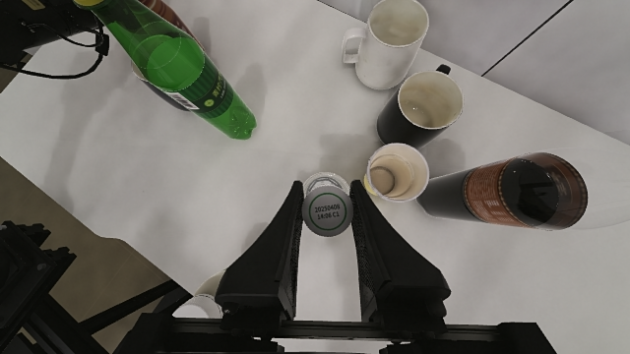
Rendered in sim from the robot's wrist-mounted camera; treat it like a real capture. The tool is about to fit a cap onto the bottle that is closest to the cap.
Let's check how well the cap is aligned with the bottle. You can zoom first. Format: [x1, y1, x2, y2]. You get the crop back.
[260, 150, 380, 270]
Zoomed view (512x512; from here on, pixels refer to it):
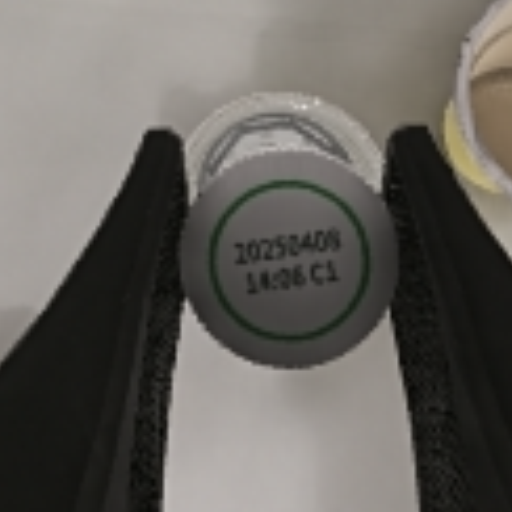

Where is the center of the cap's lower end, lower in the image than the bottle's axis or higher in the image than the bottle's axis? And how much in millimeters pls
Lower, 10 mm

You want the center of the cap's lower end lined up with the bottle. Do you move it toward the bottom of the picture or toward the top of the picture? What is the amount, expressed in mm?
Up, 10 mm

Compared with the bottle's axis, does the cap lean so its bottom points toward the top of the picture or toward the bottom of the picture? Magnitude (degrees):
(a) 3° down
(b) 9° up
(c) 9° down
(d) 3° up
b

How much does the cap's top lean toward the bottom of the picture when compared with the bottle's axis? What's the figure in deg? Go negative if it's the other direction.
9

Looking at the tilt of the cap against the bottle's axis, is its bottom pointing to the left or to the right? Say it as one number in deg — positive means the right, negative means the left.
-2
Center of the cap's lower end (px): (286, 244)
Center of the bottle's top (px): (275, 187)
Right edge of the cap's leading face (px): (387, 243)
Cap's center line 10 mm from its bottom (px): (288, 255)
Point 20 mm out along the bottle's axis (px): (273, 179)

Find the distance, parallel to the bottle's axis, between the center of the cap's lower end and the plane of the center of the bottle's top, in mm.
Unclear from nearly end-on: roughly 16 to 32 mm. A look from the side would help.
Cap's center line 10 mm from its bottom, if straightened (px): (286, 244)
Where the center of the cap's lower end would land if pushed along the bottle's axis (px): (286, 243)
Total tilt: 9°
